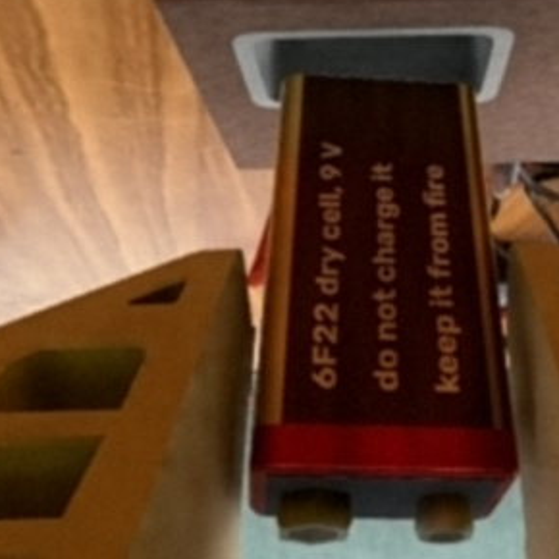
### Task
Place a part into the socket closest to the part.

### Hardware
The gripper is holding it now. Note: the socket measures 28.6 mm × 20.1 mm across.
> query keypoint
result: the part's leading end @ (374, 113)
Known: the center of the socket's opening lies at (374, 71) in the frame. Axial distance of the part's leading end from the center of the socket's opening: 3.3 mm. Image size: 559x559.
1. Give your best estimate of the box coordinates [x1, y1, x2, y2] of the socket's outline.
[249, 32, 497, 104]

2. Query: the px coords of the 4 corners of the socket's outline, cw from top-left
(249, 39), (497, 32), (479, 98), (269, 104)

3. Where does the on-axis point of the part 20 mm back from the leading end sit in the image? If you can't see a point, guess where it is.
(376, 252)

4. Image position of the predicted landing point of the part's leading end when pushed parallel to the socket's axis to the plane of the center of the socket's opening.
(374, 90)

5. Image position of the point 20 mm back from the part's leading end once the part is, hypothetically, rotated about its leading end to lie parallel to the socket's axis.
(378, 270)

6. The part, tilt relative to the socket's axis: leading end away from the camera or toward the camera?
away

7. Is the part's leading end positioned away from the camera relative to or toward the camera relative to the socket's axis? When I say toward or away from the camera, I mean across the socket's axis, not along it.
away

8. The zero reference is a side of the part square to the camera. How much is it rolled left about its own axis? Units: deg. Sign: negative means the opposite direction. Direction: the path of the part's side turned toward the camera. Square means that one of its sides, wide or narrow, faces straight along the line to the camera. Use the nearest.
-6.1

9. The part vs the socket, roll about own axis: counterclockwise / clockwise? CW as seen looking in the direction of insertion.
clockwise

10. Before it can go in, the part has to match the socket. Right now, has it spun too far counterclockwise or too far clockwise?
clockwise

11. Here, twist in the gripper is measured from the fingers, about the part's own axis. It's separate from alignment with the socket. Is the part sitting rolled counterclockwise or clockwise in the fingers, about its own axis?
clockwise

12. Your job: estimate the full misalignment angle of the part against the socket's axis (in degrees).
16.8
